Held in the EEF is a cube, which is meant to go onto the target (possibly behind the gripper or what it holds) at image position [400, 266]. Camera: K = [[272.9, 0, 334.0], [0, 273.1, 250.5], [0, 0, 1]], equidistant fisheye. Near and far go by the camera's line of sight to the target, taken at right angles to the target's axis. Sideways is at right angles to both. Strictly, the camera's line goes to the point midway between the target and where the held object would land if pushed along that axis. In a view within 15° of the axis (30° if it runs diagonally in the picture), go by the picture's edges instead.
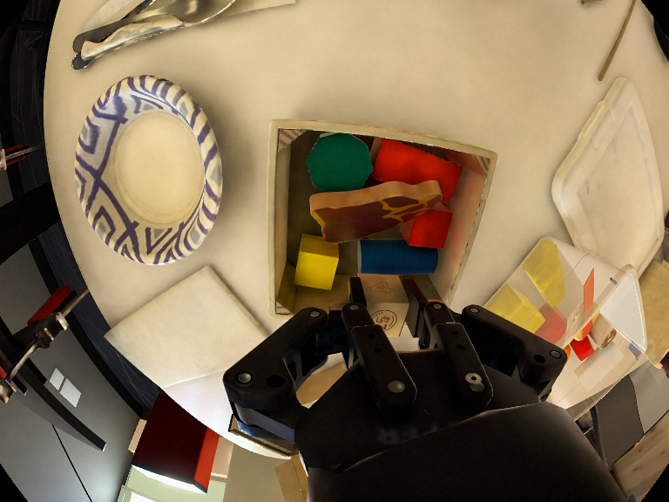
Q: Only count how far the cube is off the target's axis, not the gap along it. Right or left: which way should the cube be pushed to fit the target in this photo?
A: It should be pushed to the right.
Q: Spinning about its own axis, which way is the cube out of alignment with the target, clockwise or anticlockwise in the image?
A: It's out clockwise.
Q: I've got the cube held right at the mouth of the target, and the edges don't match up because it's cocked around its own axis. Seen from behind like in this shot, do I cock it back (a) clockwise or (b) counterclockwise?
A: b
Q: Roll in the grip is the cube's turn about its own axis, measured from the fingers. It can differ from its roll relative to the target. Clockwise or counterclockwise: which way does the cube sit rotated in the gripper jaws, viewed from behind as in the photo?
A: Clockwise
